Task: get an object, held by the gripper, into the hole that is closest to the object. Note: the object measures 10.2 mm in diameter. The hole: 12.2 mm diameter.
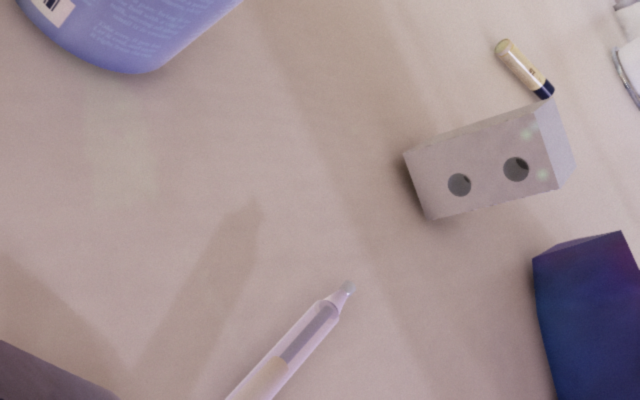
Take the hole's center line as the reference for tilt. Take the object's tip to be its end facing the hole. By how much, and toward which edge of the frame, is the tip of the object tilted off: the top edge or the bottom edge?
12° toward the top edge

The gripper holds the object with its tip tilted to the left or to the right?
The tip is tilted to the right.

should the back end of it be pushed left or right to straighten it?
right

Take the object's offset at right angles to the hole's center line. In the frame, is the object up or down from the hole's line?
It's down from the line in the frame.

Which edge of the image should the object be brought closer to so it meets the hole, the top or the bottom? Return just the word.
top

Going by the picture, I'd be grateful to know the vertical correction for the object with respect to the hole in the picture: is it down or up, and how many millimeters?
Up, 5.0 mm
